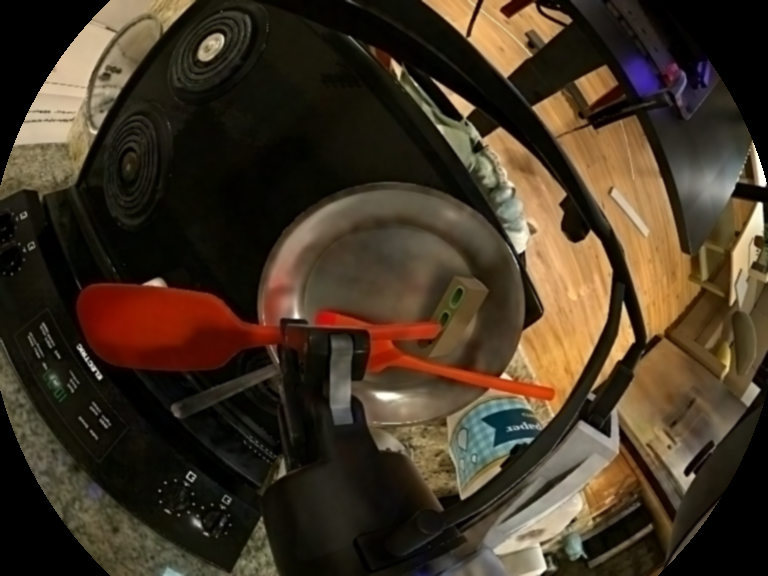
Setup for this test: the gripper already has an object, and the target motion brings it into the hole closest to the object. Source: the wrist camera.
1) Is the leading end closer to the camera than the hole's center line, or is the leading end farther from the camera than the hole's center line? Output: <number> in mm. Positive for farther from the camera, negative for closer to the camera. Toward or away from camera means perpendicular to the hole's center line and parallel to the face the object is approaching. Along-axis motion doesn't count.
-0.5
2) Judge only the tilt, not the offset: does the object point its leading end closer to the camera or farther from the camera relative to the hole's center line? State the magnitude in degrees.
Closer, 4°
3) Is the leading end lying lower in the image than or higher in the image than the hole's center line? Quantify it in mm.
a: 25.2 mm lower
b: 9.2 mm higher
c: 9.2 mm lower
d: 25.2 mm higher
c
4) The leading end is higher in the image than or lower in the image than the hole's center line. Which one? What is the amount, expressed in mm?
Lower, 9.2 mm
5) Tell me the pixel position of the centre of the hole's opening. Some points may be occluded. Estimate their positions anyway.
(443, 320)
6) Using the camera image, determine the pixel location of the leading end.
(438, 329)
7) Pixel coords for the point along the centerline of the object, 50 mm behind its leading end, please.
(400, 331)
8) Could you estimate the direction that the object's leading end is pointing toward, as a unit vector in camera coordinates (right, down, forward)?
[0.83, 0.05, 0.55]
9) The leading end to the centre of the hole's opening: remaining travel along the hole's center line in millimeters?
9.3 mm
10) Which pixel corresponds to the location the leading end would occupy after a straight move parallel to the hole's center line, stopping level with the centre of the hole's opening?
(443, 329)
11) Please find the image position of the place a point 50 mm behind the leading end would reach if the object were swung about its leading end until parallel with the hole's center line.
(403, 331)
